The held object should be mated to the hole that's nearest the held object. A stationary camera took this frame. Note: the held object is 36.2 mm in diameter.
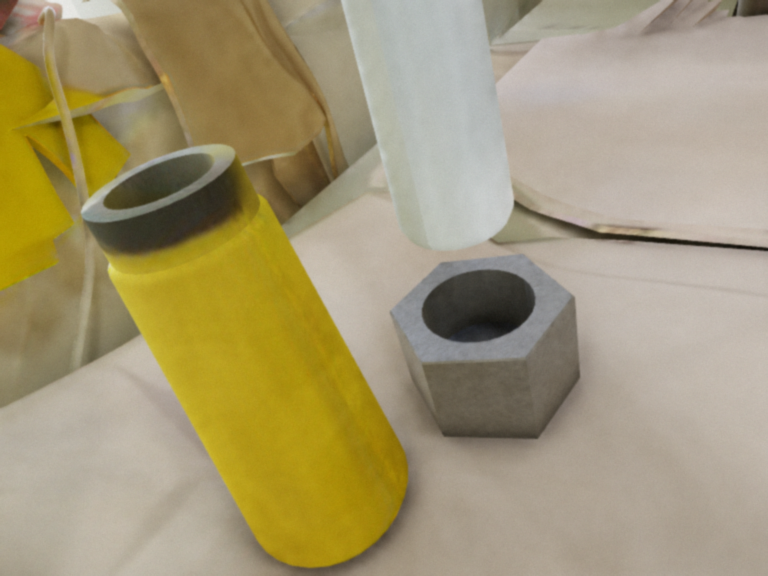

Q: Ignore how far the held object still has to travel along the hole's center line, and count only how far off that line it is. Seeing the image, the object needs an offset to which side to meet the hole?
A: The right
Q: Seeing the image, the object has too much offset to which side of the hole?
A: The left
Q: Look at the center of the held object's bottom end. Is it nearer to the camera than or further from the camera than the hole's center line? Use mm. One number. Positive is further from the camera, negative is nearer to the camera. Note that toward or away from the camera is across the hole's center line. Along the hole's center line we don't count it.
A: +9.1
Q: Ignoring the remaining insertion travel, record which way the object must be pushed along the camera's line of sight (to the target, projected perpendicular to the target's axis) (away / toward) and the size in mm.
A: Toward, 9.1 mm
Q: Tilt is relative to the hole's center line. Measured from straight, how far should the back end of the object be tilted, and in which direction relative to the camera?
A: 4°, away from the camera
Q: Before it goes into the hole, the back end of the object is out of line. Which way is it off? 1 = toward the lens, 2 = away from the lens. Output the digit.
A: 1
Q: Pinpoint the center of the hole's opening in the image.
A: [476, 303]
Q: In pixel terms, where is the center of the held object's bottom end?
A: [456, 218]
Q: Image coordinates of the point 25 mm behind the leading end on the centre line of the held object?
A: [441, 146]
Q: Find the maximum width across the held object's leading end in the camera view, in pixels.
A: 111
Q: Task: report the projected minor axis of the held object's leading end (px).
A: 60
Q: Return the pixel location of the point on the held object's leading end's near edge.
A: [462, 250]
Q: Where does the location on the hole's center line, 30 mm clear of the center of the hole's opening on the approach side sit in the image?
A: [461, 226]
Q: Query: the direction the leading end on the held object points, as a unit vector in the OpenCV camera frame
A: [0.26, 0.74, 0.62]
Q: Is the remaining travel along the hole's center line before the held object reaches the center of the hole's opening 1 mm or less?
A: No
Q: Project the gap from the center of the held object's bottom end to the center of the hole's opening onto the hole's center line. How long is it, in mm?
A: 28.0 mm
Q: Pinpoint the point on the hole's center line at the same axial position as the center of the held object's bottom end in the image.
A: [462, 232]
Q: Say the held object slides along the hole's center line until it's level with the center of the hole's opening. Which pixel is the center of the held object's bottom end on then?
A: [470, 287]
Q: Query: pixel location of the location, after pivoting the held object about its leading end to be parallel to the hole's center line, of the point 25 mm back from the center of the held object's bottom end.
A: [441, 144]
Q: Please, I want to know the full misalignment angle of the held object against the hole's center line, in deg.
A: 4
